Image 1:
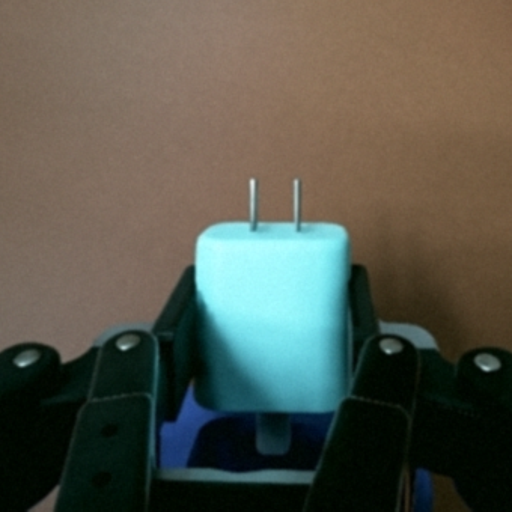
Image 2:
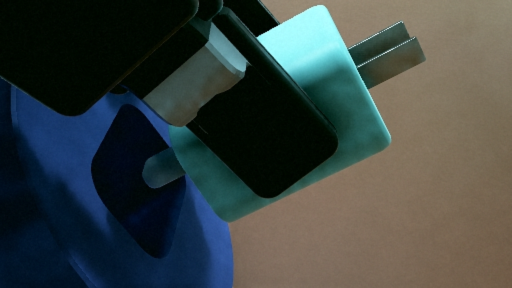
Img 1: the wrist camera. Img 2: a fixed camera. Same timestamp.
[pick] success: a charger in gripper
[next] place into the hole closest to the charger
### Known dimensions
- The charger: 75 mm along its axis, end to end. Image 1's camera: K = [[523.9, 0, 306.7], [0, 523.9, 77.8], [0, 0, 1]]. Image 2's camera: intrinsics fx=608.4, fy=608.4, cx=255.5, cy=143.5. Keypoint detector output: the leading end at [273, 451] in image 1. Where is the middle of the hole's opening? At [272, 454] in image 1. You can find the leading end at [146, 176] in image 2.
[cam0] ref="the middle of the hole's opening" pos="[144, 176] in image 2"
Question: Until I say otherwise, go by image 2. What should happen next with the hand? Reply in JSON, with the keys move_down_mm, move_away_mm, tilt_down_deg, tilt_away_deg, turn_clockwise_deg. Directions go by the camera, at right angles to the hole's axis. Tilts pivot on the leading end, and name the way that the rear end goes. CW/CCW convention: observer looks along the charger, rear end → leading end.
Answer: {"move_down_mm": -0.3, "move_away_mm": 0.1, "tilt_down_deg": 0, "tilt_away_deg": -5, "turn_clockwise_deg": 0}
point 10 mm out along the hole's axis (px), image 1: [275, 416]
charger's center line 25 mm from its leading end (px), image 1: [274, 356]
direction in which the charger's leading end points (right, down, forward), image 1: [-0.01, 0.99, -0.11]
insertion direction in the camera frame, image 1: [-0.09, 0.99, -0.06]
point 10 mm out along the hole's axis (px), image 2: [176, 159]
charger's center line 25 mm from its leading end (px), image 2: [230, 133]
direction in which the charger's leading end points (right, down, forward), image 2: [-0.87, 0.44, 0.20]
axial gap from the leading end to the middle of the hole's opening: 0.5 mm
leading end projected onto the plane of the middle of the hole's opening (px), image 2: [145, 177]
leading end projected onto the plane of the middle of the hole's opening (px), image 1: [272, 453]

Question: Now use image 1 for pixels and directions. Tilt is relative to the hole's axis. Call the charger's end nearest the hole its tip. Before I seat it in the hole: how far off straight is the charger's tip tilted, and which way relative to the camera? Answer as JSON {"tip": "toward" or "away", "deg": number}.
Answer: {"tip": "toward", "deg": 3}

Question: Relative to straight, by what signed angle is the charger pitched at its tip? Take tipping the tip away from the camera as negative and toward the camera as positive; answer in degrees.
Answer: +3°
